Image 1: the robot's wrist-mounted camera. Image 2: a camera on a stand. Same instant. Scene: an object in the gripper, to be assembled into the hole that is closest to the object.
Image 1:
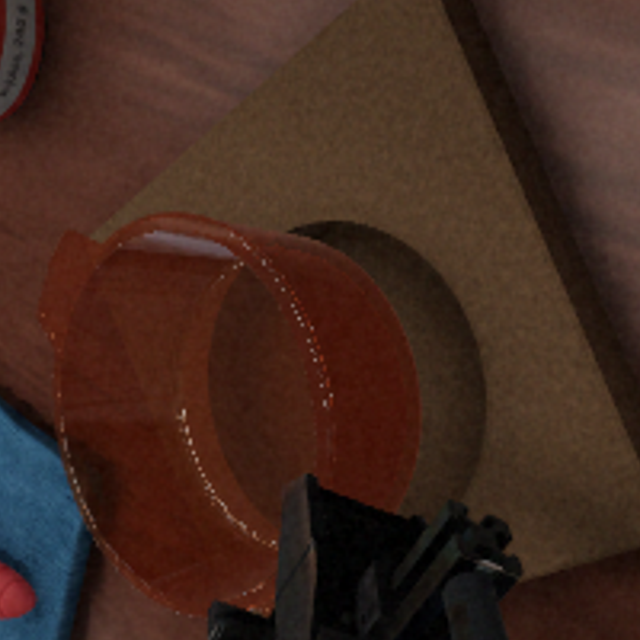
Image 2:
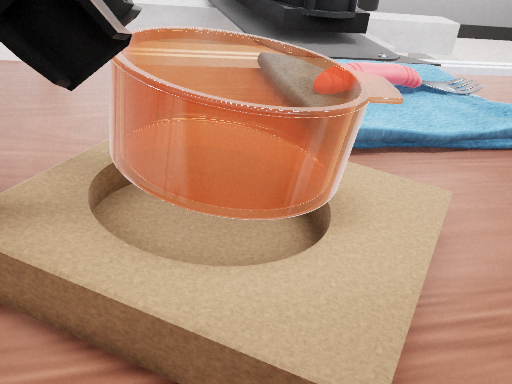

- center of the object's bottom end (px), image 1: (288, 403)
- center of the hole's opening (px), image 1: (331, 396)
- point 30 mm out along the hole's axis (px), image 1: (254, 413)
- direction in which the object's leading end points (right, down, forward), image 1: [0.60, -0.14, 0.78]
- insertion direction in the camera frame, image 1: [0.57, -0.18, 0.80]
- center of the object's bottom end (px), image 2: (225, 164)
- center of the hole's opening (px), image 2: (212, 195)
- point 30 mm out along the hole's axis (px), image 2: (220, 118)
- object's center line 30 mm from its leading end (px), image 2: (239, 84)
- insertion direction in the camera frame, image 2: [-0.13, 0.88, 0.46]
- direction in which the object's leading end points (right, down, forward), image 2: [-0.18, 0.87, 0.45]
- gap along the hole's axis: 11.5 mm
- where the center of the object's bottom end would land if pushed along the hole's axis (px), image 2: (222, 192)
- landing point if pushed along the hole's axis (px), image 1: (315, 397)
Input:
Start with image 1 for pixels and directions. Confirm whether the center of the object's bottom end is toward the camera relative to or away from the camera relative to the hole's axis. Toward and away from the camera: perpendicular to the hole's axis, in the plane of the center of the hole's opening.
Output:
away
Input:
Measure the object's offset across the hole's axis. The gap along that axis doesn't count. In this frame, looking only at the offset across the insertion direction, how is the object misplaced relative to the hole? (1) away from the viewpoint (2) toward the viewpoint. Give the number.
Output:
1
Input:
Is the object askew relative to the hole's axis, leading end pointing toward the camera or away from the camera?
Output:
toward
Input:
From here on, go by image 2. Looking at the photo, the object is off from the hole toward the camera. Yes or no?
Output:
No
